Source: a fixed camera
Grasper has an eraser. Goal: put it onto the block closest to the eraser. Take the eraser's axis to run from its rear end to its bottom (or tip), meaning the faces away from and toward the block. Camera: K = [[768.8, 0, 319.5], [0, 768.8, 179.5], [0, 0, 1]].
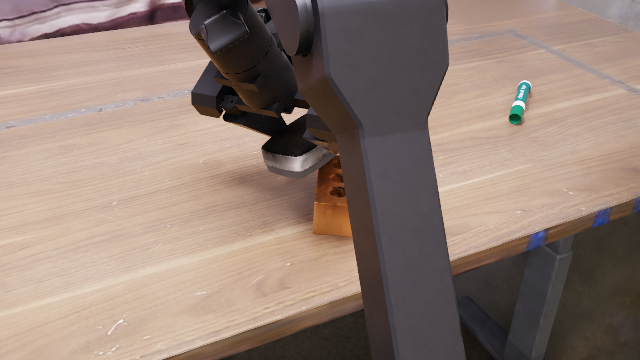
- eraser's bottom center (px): (312, 153)
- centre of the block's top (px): (338, 178)
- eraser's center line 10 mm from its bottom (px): (311, 145)
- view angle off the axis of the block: 59°
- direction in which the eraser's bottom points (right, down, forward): [0.11, 0.87, 0.48]
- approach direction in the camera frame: [-0.06, 0.85, 0.52]
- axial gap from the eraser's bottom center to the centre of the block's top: 23.0 mm
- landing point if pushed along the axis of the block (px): (311, 172)
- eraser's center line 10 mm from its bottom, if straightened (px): (312, 145)

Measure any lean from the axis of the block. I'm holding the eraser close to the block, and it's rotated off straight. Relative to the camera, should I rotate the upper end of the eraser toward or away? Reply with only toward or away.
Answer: toward

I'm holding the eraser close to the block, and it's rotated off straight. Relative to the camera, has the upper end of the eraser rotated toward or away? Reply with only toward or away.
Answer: away

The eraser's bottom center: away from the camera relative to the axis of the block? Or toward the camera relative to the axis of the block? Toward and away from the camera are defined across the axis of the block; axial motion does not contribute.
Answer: away

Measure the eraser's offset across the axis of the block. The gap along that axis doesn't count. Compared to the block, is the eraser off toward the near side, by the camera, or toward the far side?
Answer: Toward the far side, 8.4 mm.

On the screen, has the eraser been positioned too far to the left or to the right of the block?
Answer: It has been positioned too far to the left.

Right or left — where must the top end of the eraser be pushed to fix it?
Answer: It must be pushed to the right.

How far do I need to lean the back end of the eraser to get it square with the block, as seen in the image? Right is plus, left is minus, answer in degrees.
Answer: 10°
